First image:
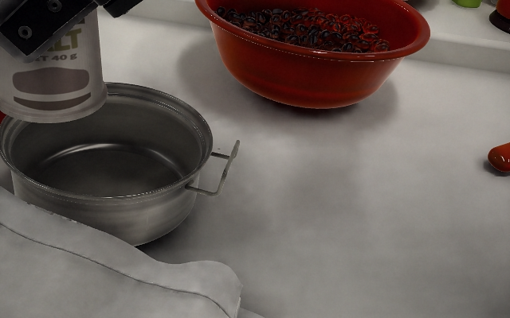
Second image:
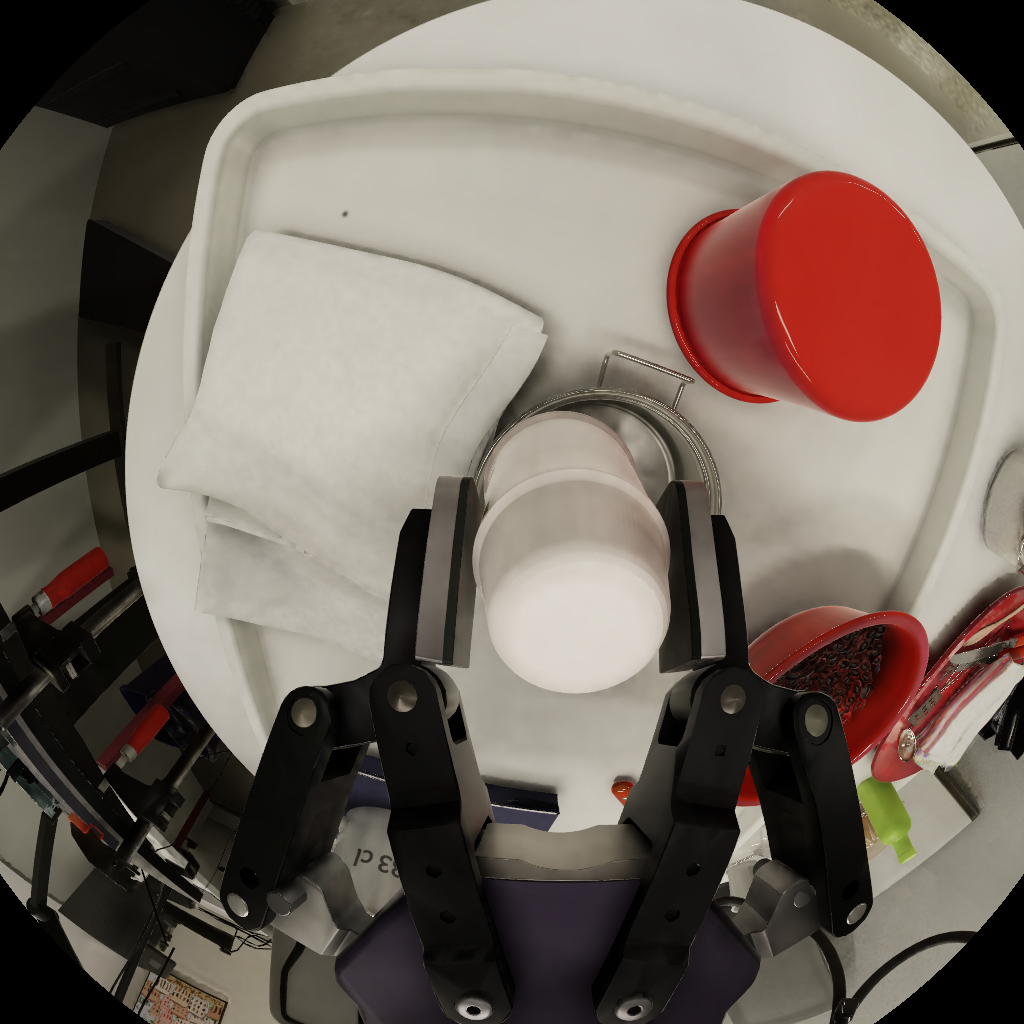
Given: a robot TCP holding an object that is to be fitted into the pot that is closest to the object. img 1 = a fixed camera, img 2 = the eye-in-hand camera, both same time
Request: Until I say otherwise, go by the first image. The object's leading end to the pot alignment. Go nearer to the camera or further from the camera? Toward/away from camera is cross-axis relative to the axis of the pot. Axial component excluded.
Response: further
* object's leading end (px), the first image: [51, 94]
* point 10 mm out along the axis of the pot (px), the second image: [603, 531]

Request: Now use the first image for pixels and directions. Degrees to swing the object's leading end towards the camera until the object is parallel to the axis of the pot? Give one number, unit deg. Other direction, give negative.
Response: 0
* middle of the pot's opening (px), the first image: [109, 132]
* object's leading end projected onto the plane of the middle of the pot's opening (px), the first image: [54, 149]
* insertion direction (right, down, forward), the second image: [0.06, -0.37, 0.93]
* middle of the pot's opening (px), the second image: [600, 520]
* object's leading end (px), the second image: [561, 487]
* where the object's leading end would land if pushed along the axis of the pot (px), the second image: [557, 462]
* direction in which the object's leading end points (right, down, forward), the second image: [0.06, -0.36, 0.93]
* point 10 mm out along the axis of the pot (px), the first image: [109, 114]

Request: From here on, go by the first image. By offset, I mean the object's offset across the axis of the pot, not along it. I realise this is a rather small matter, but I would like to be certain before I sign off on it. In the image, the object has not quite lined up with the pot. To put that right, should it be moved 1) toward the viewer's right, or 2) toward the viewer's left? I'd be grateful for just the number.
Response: 1

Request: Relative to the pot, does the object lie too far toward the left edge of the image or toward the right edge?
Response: It lies too far toward the left edge.
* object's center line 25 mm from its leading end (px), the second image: [566, 519]
